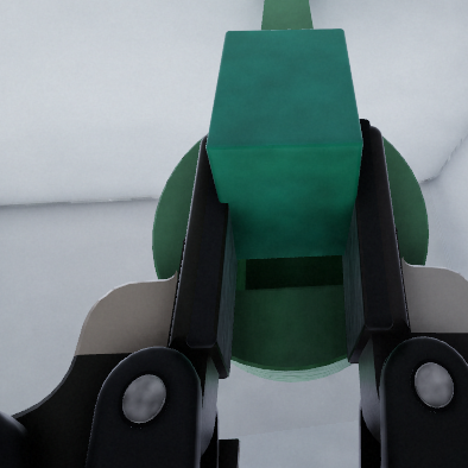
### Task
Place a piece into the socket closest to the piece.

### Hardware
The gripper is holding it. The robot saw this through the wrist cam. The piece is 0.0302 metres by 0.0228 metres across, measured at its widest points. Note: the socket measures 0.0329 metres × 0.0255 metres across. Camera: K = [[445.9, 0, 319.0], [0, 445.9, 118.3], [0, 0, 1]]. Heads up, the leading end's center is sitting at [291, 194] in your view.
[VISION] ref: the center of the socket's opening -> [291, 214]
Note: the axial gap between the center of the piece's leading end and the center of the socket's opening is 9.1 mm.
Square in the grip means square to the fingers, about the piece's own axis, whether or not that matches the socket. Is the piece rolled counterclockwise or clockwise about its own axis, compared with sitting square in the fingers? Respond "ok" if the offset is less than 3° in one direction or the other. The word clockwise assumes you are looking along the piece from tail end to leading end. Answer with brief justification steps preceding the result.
Across its leading end, its midline runs from [238, 196] to [343, 192]
Square in the fingers, that would run from [238, 196] to [343, 193]
So it's rolled about 1° counterclockwise
Final answer: ok
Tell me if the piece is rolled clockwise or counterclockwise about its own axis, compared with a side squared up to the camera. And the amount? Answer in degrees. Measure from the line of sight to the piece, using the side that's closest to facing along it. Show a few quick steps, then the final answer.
Across its leading end, its midline runs from [238, 196] to [343, 192]
Square to the camera, that would run from [238, 198] to [343, 191]
So it's rolled about 2° clockwise
Final answer: Clockwise, 2°
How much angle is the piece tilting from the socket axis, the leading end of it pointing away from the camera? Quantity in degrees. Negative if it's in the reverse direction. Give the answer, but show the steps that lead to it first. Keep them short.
If it were straight, the piece would be seen about 24° from end-on
It's seen about 36° from end-on
Its tail end leans 36 - 24 = 12° farther from the camera, so its leading end points closer to the camera
Final answer: -12
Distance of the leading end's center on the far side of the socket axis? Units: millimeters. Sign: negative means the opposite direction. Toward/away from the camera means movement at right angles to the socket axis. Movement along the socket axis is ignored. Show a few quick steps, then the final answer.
Leading end at [291, 194], socket at [291, 214]
Gap along the axis ≈ 9.1 mm
Pushed straight in, it lands at [292, 210]
Its miss has a component of 3.2 px farther from the camera
Scale that way ≈ 4.04 px/mm
Offset = 3.2 / 4.04 = 0.8 mm
Final answer: 0.8
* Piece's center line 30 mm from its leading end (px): [285, 90]
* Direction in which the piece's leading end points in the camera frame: [-0.01, 0.72, 0.70]
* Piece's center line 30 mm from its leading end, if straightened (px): [284, 118]
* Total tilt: 12°
